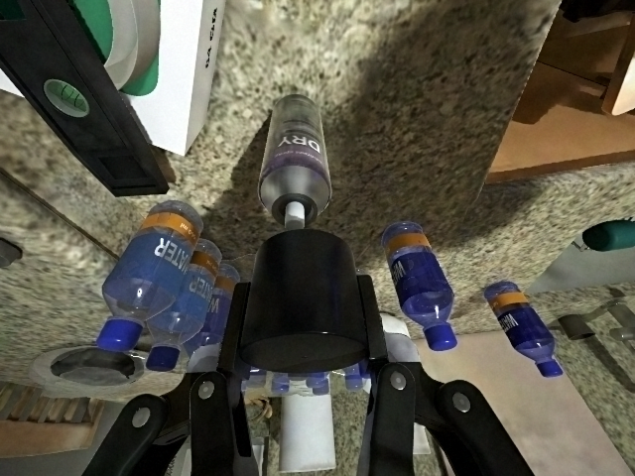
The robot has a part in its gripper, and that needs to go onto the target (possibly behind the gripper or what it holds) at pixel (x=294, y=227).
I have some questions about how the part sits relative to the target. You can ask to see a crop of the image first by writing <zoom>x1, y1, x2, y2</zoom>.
<zoom>230, 190, 400, 360</zoom>
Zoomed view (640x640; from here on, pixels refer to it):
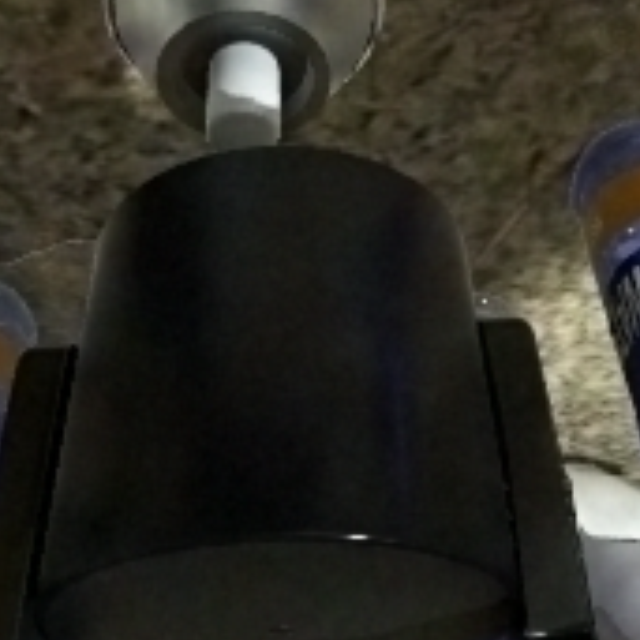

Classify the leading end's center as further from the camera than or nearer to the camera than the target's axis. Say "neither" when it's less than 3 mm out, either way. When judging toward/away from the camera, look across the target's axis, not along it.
neither

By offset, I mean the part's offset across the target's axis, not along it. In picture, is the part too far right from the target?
Yes

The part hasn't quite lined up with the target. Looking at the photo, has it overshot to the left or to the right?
It has overshot to the right.

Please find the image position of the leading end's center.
[282, 272]

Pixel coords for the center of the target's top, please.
[242, 138]

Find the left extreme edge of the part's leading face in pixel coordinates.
[97, 271]

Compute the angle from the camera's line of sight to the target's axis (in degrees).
45

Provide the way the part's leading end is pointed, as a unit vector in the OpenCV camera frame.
[-0.04, -0.74, 0.67]

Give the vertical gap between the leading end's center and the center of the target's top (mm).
27.4

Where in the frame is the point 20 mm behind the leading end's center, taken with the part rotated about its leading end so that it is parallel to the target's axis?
[285, 401]

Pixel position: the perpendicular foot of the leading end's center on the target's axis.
[240, 276]

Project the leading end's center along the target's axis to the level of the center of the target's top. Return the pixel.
[280, 134]
